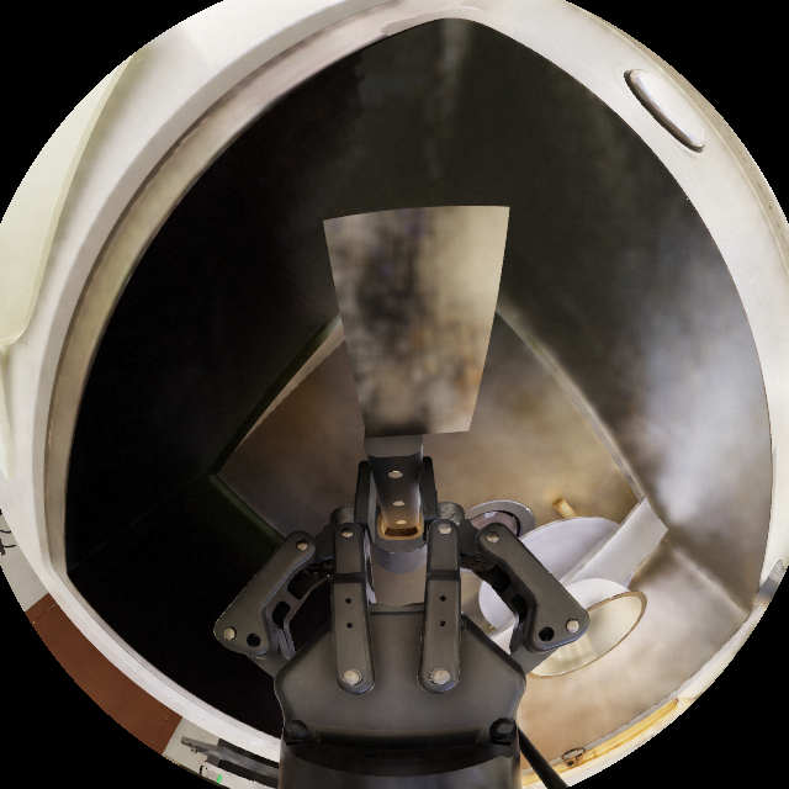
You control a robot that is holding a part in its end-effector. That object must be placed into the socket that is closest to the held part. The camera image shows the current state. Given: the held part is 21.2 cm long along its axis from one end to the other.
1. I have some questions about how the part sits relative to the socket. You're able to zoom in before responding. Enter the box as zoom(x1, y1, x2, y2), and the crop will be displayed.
zoom(310, 400, 470, 560)
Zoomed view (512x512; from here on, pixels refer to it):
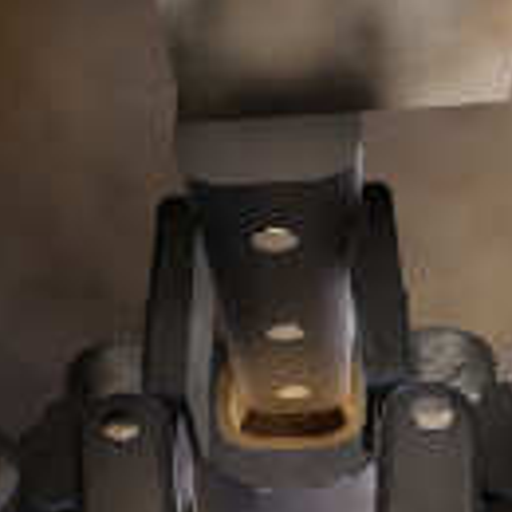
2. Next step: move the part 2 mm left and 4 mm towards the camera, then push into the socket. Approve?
Not yet. Tilt the part's tail end 14° away from the camera, pivoting on its leading end. Then make that move, and slide it straight in.
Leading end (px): (295, 374)
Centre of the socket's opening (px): (290, 397)
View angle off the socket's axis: 30°
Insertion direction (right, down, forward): [0.06, 0.82, 0.57]
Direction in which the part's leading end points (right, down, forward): [0.06, 0.66, 0.75]
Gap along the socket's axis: 5 mm
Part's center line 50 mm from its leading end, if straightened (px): (285, 247)
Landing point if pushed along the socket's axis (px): (295, 383)
